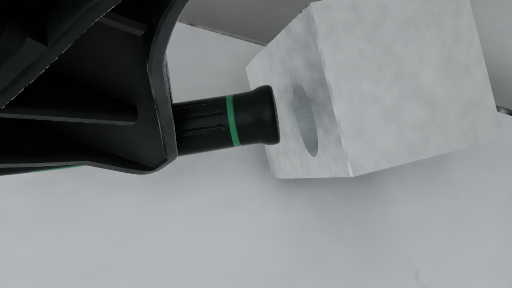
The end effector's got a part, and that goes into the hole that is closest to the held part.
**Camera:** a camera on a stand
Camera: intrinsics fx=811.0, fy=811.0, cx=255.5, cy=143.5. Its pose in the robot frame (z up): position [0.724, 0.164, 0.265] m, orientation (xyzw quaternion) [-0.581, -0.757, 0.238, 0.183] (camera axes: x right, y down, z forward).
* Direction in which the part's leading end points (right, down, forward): [0.99, -0.15, -0.07]
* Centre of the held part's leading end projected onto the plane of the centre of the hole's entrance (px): [294, 109]
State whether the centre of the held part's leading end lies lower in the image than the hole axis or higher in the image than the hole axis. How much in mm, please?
Higher, 3.7 mm
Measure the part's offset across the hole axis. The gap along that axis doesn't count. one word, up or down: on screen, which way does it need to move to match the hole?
down
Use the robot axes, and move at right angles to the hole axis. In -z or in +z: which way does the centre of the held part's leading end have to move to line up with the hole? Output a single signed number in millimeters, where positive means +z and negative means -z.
6.4
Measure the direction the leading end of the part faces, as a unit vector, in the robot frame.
[-0.34, 0.93, 0.14]
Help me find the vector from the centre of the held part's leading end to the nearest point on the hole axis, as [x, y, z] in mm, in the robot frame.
[7.7, 4.7, 6.4]
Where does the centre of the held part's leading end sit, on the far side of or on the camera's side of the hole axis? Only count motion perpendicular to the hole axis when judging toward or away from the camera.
Far side
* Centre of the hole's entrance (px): [305, 119]
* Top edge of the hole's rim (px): [296, 82]
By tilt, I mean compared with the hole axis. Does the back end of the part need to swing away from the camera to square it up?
No
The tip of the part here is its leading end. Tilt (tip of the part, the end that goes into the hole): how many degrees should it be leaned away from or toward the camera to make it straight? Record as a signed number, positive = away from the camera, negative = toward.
13.4°
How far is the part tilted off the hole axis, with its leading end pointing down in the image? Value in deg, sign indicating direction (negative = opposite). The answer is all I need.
4.5
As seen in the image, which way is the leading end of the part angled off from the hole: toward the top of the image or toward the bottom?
bottom
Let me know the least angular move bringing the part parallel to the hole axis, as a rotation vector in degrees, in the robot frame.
[-7, -4, 11]
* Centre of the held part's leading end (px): [277, 113]
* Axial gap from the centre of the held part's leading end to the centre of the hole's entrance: 5.6 mm
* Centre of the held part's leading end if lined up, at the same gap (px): [287, 124]
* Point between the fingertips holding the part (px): [181, 125]
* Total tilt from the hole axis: 14.1 deg
